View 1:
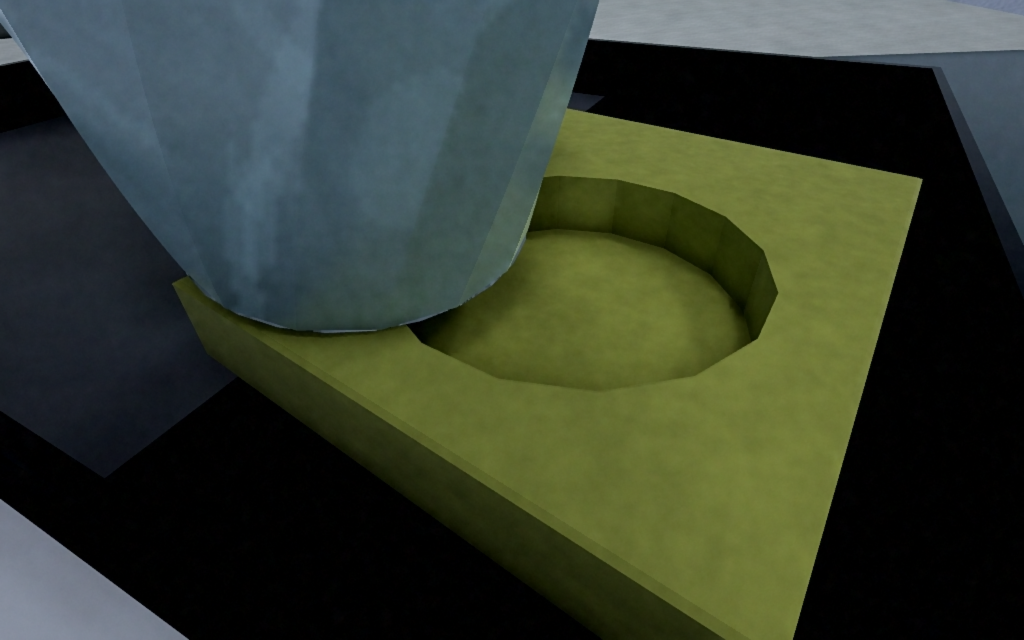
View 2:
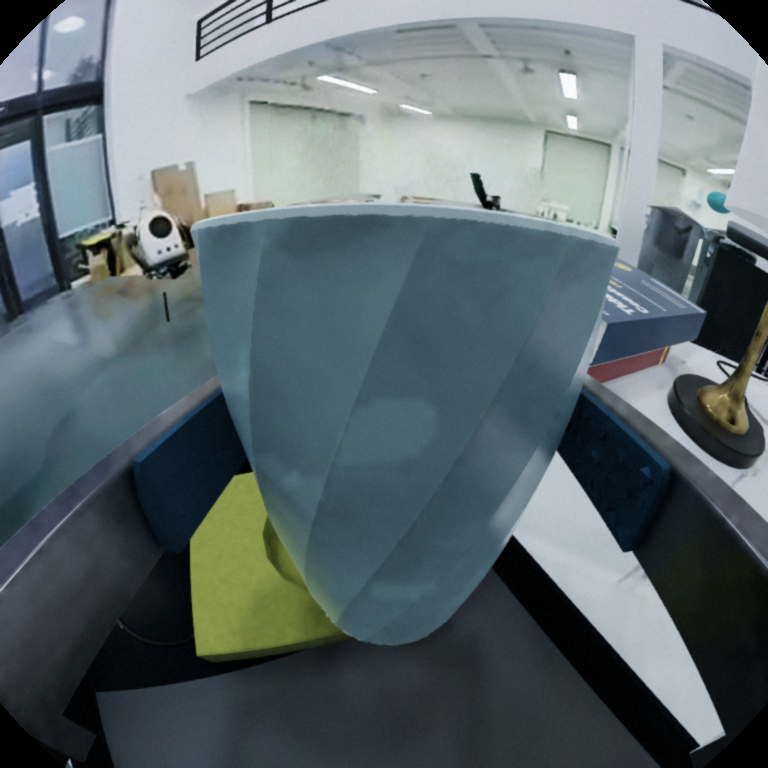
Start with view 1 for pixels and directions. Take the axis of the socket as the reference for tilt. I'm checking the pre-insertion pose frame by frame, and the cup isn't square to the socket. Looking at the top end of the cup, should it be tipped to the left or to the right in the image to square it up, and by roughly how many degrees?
To the left, about 4°
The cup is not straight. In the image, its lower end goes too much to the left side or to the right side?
left
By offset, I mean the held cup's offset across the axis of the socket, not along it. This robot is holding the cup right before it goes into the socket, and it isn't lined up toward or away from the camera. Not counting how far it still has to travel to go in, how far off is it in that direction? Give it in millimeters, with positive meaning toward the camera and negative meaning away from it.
-10.9 mm
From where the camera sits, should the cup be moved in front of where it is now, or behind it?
in front
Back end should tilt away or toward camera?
away
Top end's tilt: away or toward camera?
toward
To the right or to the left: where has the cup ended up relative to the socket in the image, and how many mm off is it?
To the left, 35.6 mm
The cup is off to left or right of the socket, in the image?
Left
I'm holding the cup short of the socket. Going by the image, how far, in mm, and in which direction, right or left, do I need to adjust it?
35.6 mm, right
